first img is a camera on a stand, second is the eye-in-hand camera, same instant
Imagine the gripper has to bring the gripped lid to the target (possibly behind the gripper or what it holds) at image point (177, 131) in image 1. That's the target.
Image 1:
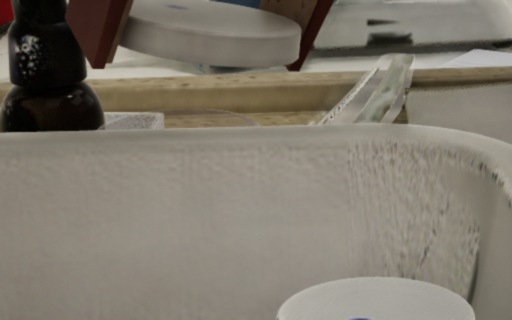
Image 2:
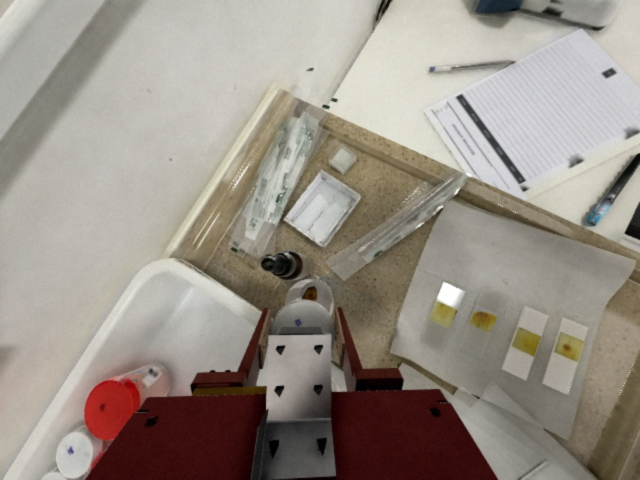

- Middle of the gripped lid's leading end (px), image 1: [202, 45]
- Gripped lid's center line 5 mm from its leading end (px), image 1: [204, 28]
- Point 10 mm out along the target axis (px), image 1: [175, 99]
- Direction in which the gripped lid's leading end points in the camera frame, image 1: [-0.13, 0.96, 0.24]
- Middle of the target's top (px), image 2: [309, 304]
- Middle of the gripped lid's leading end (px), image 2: [303, 331]
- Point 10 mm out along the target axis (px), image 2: [307, 305]
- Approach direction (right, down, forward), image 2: [0.11, 0.15, 0.98]
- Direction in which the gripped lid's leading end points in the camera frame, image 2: [-0.06, 0.12, 0.99]
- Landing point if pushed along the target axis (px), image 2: [308, 323]
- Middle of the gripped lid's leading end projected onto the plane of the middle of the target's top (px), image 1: [206, 147]
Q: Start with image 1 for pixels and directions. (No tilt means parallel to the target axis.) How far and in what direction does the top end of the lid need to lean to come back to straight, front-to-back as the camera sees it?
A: 3.5° toward the camera
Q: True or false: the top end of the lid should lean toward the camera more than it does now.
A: True
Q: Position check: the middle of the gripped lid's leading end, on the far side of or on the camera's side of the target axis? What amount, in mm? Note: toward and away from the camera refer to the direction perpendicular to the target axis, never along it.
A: Camera's side, 16.6 mm
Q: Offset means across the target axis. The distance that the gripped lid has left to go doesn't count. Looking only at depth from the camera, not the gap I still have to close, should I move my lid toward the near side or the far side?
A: Toward the far side.
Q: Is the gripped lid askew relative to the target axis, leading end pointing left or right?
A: Left
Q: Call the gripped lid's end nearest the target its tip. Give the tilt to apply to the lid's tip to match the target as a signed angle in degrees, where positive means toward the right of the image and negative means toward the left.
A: +9.3°
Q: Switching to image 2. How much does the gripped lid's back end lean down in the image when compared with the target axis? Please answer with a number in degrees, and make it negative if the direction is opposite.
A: 1.2
